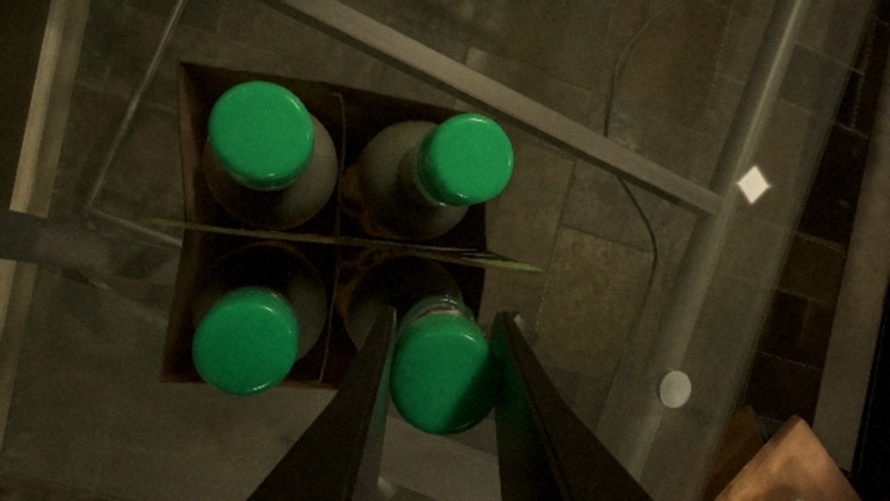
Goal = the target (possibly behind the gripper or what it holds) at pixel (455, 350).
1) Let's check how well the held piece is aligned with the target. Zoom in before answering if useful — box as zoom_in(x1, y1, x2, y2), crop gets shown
zoom_in(320, 220, 530, 430)
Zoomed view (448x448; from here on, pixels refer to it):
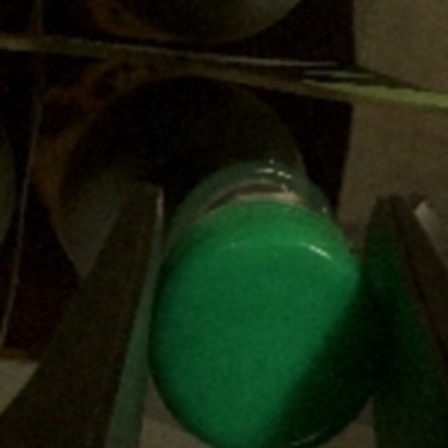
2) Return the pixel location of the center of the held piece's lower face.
[261, 306]
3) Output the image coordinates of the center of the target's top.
[289, 277]
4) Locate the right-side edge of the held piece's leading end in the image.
[369, 305]
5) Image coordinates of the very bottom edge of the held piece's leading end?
[261, 413]
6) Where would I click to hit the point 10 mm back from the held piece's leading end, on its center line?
[264, 329]
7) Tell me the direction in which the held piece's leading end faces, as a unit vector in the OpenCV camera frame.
[-0.04, -0.04, 1.00]
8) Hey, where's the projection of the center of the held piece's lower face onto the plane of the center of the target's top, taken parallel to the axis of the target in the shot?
[229, 277]
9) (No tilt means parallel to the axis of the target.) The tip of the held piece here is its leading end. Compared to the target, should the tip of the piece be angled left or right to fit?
Left.
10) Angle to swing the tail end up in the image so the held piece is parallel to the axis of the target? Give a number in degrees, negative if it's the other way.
0
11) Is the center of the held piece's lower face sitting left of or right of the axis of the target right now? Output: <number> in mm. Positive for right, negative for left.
-8.3
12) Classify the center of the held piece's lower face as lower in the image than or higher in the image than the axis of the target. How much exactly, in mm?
0.6 mm higher
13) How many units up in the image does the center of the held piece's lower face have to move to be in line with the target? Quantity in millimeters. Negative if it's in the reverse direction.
-0.6
